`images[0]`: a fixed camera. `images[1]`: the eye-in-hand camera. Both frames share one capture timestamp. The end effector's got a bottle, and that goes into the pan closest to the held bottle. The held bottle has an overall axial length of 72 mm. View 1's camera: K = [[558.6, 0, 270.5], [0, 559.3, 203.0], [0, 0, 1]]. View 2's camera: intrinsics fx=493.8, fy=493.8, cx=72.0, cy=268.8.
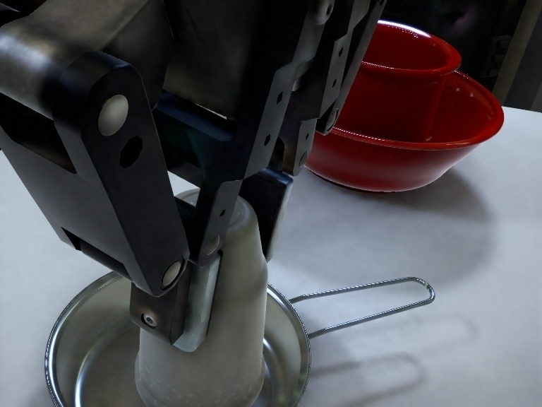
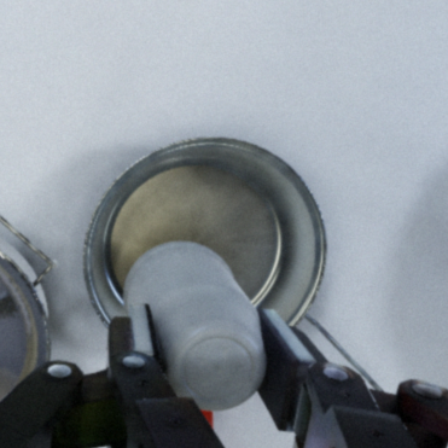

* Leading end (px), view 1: (200, 371)
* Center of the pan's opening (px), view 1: (183, 341)
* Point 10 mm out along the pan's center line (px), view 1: (184, 323)
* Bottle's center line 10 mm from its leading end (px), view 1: (201, 353)
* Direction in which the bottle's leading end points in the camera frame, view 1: [-0.11, 0.81, 0.57]
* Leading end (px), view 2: (178, 294)
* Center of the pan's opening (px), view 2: (203, 261)
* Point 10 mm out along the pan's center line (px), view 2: (208, 267)
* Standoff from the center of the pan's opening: 2.4 mm
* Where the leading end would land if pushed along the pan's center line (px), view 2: (177, 292)
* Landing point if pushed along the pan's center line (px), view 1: (200, 375)
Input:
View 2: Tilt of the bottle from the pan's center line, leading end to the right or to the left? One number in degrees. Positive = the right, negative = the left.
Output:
0
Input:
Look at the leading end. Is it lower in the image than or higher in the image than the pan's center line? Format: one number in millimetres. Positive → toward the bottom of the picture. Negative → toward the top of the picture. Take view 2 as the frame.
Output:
+13.8
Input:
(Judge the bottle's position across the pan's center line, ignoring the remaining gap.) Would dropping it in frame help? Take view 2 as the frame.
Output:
No
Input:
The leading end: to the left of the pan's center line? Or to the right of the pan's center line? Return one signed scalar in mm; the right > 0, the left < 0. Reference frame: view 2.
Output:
-9.8
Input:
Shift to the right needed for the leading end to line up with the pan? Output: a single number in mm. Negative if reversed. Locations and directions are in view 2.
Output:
+9.8
